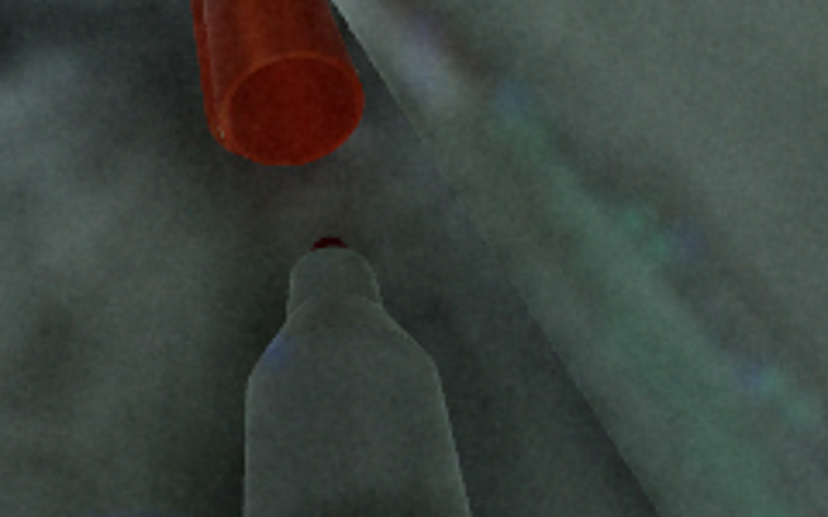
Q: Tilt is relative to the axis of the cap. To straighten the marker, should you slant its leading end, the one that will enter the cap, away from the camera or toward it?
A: toward
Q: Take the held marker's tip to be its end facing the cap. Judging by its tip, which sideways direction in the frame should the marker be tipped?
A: Left
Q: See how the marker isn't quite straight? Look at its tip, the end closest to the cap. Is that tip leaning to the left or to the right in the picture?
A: Right
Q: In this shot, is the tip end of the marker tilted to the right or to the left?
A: It's tilted to the right.
